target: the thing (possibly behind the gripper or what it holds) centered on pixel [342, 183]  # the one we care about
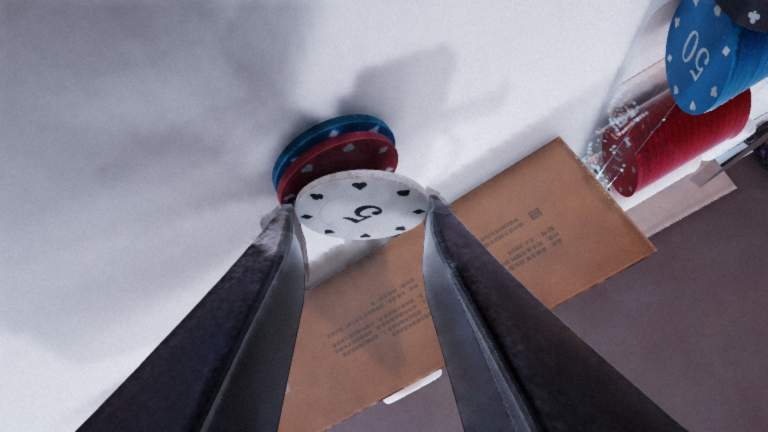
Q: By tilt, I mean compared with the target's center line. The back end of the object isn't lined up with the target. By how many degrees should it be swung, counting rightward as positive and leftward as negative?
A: +23°

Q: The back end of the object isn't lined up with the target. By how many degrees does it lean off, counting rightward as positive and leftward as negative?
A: -23°

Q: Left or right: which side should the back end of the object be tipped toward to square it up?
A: Right

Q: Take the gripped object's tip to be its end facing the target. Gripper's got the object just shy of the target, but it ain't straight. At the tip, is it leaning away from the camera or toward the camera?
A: Away

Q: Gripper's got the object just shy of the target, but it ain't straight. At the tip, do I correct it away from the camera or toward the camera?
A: Toward

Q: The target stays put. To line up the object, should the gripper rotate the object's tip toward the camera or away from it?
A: Rotate the tip 5° toward the camera.

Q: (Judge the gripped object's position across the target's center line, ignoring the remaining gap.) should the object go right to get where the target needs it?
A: no

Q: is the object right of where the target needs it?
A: yes

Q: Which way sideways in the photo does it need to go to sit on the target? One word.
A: left
